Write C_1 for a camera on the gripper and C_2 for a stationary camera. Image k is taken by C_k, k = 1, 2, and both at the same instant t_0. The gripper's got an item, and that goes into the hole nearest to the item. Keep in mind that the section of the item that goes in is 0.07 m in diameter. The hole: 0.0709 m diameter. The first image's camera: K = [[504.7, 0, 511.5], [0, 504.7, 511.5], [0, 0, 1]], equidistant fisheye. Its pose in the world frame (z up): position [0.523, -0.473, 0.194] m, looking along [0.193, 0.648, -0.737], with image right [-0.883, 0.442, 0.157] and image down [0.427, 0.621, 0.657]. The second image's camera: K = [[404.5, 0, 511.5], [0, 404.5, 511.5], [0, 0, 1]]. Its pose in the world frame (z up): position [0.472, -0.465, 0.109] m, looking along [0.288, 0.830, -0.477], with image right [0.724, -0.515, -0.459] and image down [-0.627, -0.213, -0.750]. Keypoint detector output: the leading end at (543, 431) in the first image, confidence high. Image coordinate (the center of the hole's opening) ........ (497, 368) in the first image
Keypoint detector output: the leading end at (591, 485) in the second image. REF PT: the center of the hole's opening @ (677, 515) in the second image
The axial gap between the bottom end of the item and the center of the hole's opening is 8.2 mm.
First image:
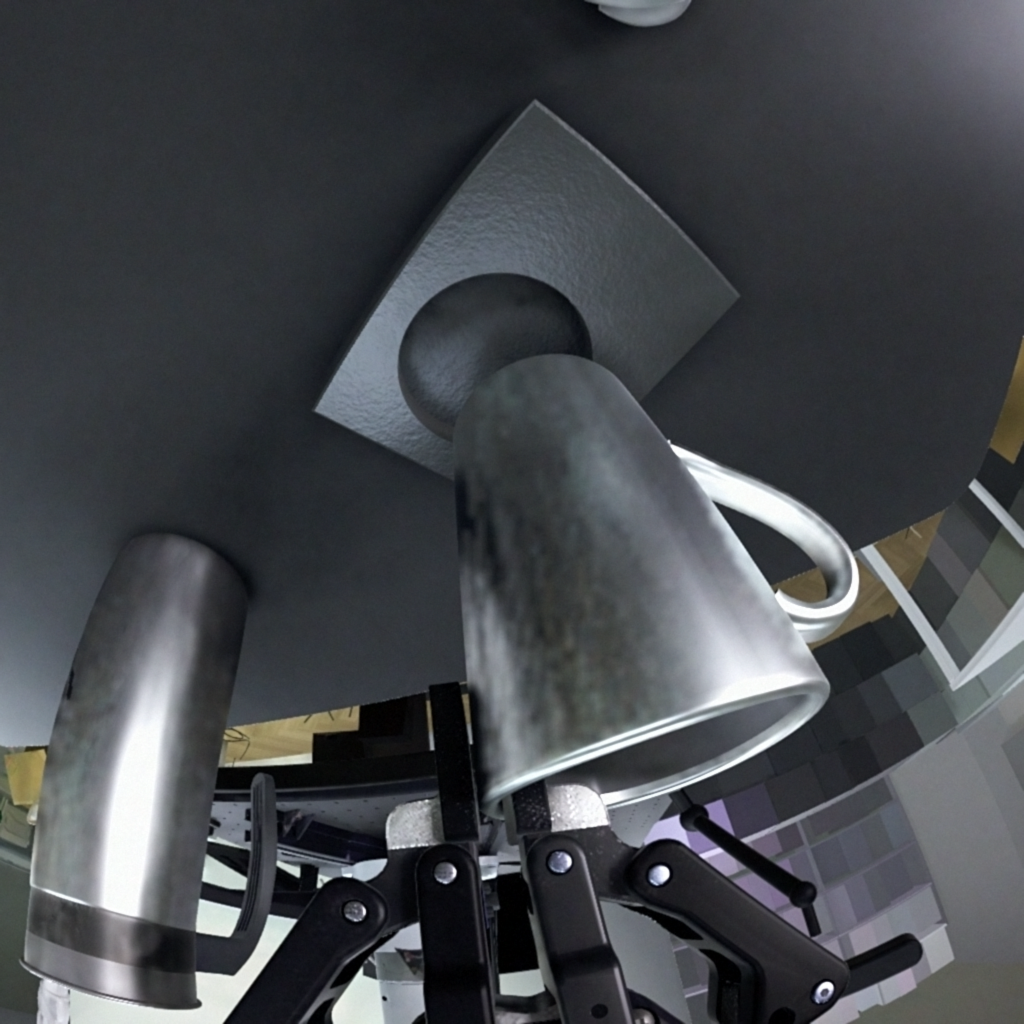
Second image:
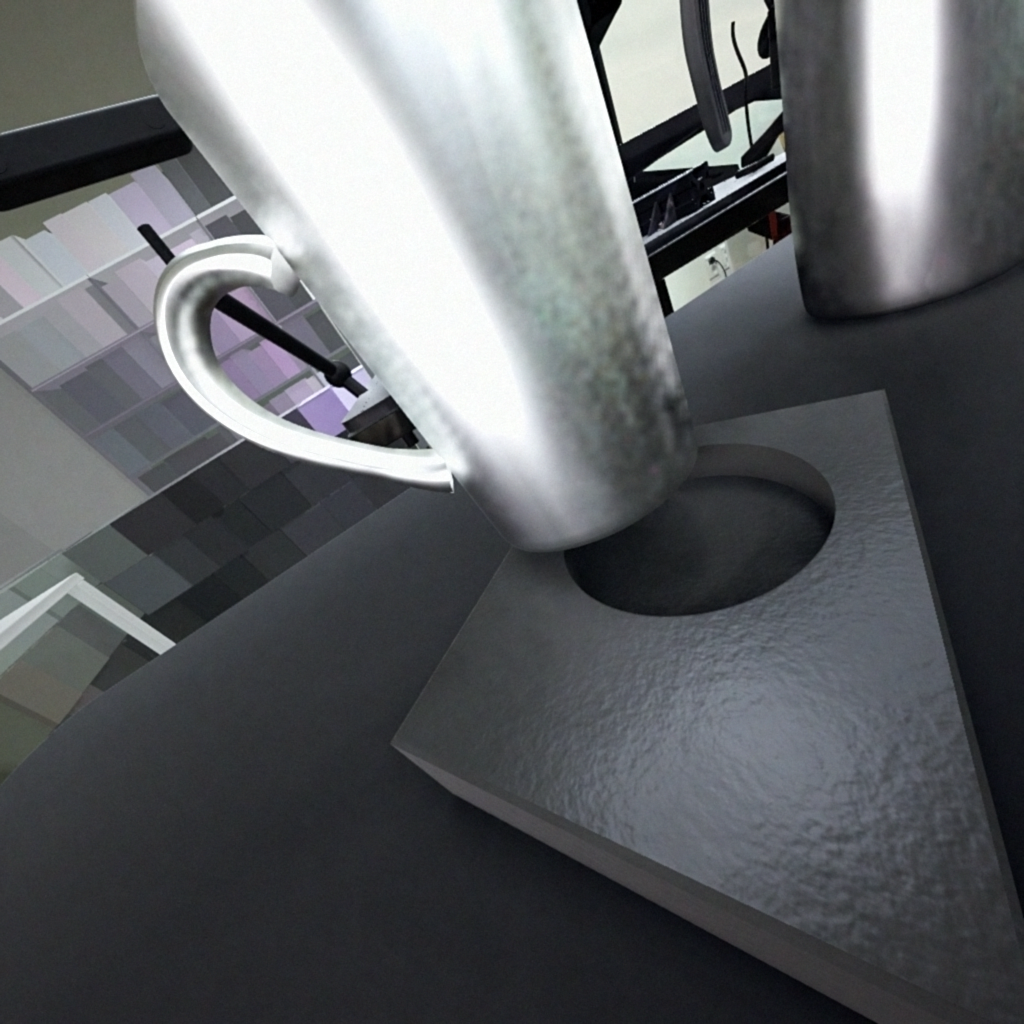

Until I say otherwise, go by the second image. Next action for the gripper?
Swing the item's tail end 2.5 degrees right and 4.6 degrees towards the camera, pivoting on its leading end. Move the item 20.2 mm right and 20.3 mm towards the camera. Then guide it straight in.
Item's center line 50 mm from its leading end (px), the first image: (580, 531)
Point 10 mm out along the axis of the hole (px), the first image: (501, 380)
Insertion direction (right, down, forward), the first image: [-0.16, -0.66, 0.74]
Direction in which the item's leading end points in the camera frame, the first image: [-0.18, -0.72, 0.67]
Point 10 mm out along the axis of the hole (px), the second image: (668, 488)
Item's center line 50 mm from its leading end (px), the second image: (518, 344)
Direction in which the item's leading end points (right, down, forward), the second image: [0.49, 0.78, 0.40]
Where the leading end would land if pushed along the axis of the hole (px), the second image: (600, 504)
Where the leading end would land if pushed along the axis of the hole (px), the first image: (539, 420)
